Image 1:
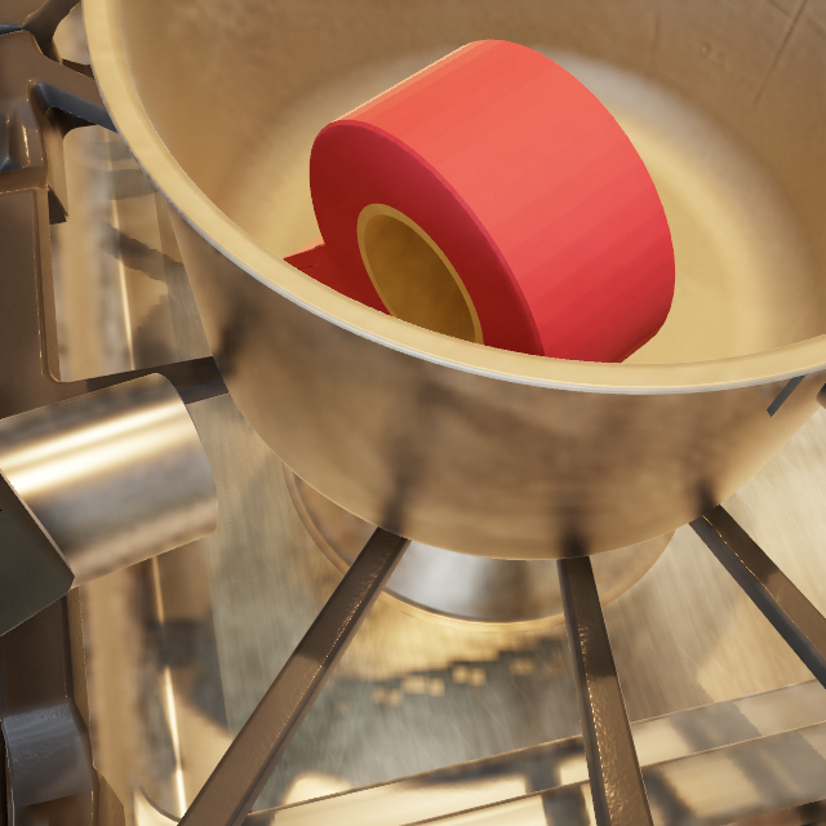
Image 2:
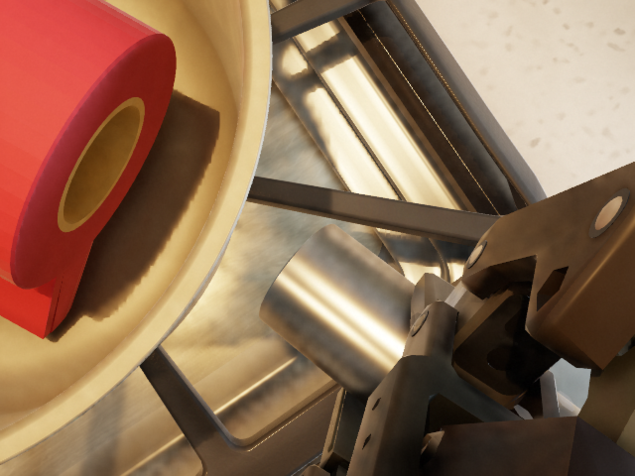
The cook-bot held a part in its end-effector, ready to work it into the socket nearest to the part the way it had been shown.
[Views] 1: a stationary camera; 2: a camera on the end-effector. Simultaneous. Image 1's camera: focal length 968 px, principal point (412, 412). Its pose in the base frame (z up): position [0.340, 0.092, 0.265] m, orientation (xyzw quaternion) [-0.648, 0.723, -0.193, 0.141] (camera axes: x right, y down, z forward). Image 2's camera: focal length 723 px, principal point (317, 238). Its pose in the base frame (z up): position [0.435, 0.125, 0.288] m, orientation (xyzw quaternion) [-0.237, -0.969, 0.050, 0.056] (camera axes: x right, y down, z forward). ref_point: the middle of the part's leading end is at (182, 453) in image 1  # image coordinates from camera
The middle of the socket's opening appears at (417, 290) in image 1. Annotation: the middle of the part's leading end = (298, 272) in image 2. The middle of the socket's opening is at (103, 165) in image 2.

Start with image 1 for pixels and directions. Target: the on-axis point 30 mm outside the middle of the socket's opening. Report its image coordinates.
(299, 371)

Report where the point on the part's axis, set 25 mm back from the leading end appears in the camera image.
(45, 501)

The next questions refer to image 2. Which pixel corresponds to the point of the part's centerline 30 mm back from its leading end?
(390, 344)

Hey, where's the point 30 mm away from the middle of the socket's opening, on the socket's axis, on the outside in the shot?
(205, 222)

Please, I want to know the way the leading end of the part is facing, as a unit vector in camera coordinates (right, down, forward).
[-0.77, -0.59, 0.24]

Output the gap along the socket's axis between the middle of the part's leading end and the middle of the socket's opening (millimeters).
57 mm

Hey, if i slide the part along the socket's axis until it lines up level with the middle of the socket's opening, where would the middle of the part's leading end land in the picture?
(104, 163)

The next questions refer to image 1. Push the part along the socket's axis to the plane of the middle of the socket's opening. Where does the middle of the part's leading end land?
(419, 293)

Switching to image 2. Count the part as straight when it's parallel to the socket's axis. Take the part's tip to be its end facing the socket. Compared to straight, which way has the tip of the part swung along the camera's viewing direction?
Away from the camera

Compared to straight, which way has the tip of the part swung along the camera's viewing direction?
Away from the camera

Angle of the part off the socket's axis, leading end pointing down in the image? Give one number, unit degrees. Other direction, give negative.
-9

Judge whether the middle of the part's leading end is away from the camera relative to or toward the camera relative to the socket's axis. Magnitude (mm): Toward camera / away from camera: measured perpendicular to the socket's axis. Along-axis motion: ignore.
0 mm
